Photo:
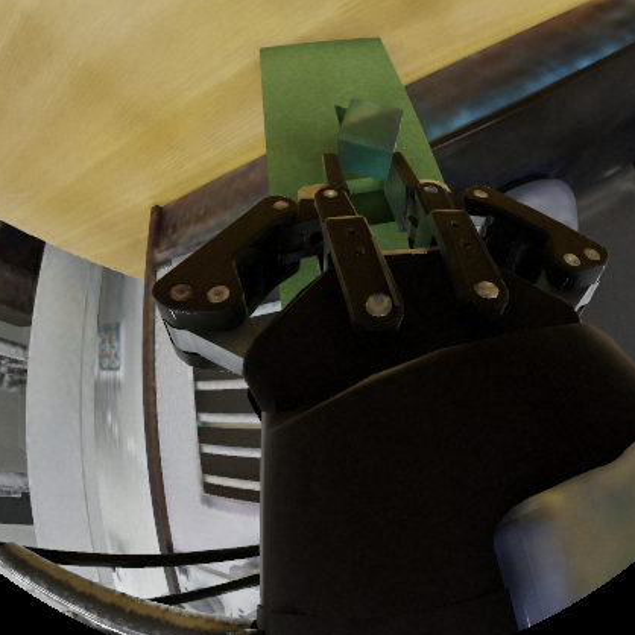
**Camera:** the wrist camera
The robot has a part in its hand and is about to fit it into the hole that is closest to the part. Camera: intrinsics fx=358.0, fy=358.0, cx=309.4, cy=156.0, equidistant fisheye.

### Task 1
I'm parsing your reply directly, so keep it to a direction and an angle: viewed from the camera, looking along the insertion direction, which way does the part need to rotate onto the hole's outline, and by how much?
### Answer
counterclockwise 28°
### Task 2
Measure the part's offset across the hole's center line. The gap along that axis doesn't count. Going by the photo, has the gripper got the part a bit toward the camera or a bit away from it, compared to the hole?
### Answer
A bit away from the camera, 15.6 mm.
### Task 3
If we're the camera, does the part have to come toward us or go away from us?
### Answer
toward us
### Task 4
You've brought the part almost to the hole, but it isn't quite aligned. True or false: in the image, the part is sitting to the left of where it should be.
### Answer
True
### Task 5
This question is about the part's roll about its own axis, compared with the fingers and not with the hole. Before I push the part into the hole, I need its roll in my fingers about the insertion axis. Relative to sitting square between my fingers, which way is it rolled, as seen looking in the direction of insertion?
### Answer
Clockwise
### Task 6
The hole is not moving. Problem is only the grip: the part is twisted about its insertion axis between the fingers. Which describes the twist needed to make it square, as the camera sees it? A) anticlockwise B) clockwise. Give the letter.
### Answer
A
